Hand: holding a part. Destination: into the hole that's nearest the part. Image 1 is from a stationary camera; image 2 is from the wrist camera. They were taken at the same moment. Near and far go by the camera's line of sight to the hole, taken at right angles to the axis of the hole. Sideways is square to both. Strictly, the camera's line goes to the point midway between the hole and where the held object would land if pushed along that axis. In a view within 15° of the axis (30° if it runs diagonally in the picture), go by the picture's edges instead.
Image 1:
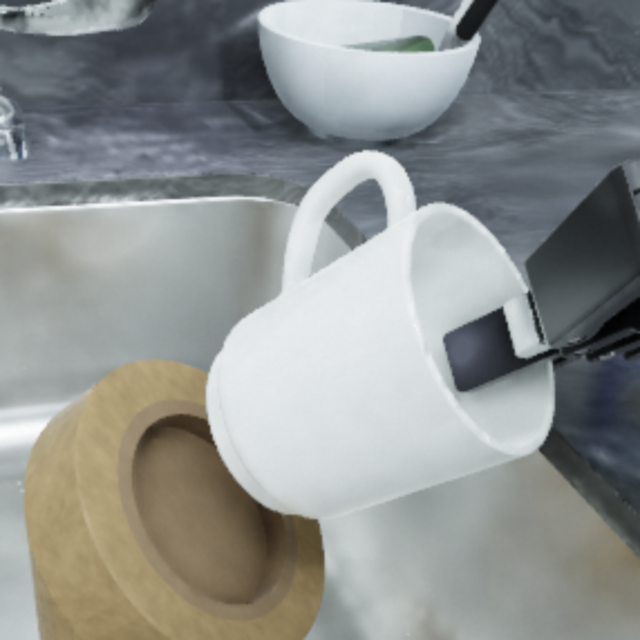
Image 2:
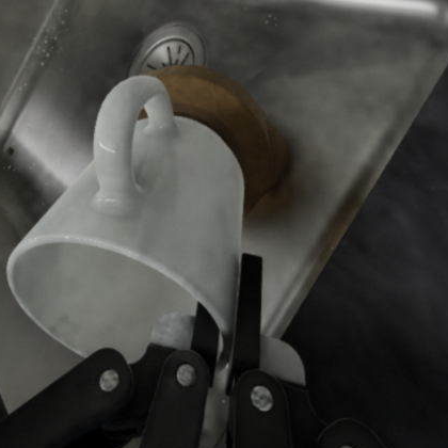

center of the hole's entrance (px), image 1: (214, 507)
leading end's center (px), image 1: (272, 427)
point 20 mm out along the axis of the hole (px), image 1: (251, 486)
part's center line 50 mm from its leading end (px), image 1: (382, 376)
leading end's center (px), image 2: (176, 167)
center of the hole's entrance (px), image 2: (176, 164)
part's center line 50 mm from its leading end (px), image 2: (149, 232)
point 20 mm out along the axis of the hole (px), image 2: (170, 179)
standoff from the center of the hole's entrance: 33 mm
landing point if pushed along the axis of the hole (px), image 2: (187, 142)
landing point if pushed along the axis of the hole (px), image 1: (211, 464)
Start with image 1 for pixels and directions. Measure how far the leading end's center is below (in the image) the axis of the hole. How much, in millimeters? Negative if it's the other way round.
-14
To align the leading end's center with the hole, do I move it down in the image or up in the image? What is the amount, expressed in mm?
down, 14 mm
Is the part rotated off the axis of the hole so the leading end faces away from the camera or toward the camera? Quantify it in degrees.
away, 4°
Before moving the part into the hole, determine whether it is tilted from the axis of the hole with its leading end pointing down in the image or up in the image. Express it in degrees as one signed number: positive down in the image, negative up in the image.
-5
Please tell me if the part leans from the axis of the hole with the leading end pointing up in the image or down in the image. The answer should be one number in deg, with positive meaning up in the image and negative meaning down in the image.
5
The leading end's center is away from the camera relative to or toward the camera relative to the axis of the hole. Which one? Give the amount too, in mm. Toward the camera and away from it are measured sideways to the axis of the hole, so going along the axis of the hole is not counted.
away, 12 mm
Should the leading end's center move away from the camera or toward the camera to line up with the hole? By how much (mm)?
toward, 12 mm
